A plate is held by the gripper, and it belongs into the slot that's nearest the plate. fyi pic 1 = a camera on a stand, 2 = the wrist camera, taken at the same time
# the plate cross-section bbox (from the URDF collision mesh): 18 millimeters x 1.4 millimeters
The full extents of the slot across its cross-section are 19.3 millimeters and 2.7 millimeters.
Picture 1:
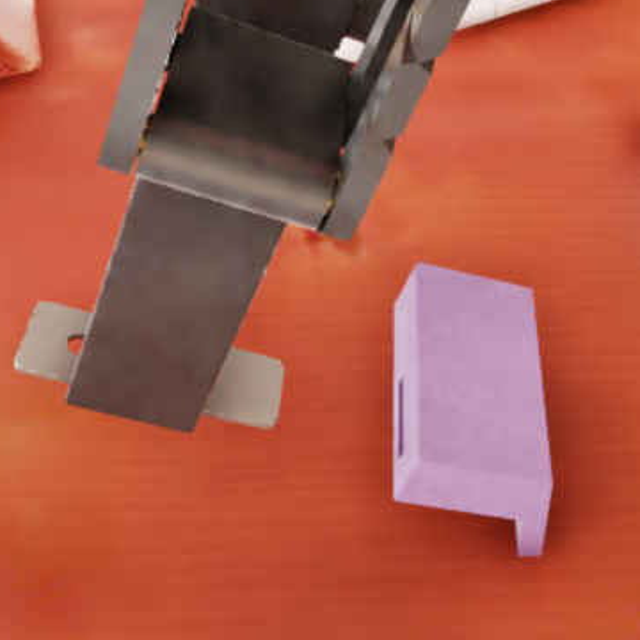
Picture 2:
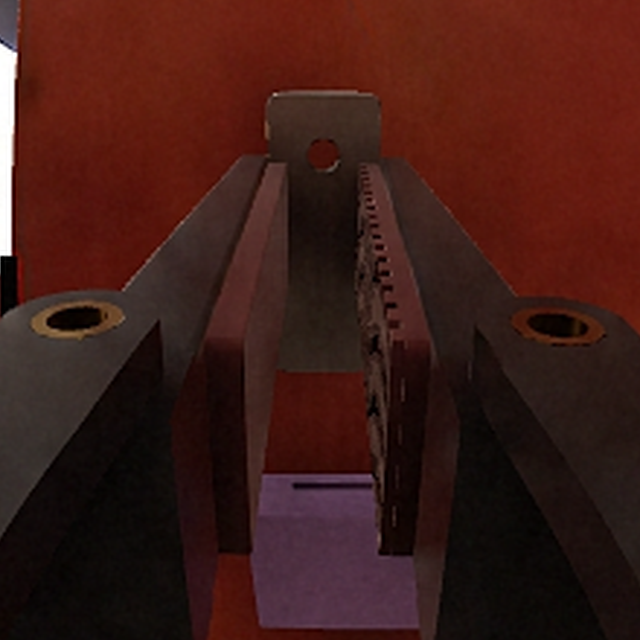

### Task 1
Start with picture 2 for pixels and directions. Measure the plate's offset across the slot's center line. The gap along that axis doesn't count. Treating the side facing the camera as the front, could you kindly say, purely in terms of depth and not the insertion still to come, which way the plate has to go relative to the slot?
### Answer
Toward the back
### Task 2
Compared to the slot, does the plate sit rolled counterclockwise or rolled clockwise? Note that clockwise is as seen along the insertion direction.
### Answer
counterclockwise
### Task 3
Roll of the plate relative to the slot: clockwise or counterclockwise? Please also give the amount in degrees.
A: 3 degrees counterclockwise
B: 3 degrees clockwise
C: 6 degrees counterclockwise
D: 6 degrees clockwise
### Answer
C
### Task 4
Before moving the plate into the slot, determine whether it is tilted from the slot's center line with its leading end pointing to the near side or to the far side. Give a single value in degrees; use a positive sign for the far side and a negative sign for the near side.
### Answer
+1
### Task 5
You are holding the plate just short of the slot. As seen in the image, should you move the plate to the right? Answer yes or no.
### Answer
Yes
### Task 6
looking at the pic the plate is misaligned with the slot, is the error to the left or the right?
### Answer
to the left
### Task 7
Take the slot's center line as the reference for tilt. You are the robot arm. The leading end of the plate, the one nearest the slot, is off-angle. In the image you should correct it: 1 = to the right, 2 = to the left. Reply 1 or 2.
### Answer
1
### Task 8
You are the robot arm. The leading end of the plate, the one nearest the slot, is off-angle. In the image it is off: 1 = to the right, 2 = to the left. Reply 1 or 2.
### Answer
2
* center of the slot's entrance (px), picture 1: (400, 416)
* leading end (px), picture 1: (280, 395)
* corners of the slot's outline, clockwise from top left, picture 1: (402, 375), (403, 452), (398, 459), (398, 382)
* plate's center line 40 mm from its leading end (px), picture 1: (70, 344)
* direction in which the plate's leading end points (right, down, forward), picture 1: [0.91, 0.28, 0.32]
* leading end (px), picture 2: (322, 371)
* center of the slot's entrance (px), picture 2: (341, 486)
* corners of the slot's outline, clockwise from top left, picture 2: (292, 482), (391, 482), (391, 489), (290, 489)
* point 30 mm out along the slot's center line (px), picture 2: (333, 342)
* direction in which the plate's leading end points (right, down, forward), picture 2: [-0.01, 0.93, 0.37]
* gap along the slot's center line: 25.7 mm
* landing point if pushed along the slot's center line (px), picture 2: (329, 493)
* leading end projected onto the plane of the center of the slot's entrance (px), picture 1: (405, 417)
